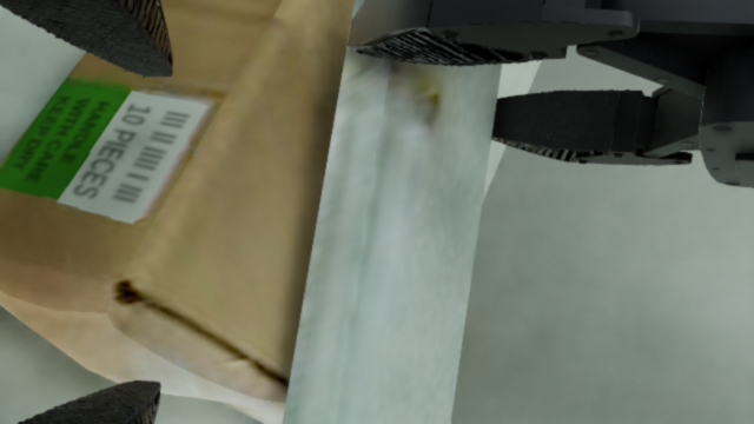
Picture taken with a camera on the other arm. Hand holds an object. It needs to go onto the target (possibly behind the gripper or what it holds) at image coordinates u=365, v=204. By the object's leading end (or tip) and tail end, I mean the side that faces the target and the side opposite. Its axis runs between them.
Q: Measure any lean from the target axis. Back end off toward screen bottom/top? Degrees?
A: Toward screen bottom, 5°

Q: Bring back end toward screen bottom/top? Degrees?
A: Toward screen top, 5°

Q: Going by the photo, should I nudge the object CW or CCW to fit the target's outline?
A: Nudge it 24° CW.

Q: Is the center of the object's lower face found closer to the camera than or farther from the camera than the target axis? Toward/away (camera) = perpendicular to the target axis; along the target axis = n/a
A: closer

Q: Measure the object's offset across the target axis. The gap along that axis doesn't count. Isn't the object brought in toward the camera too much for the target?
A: Yes
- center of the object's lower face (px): (386, 215)
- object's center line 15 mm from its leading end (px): (418, 218)
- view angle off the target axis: 54°
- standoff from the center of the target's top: 22.5 mm
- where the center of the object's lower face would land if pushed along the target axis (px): (343, 216)
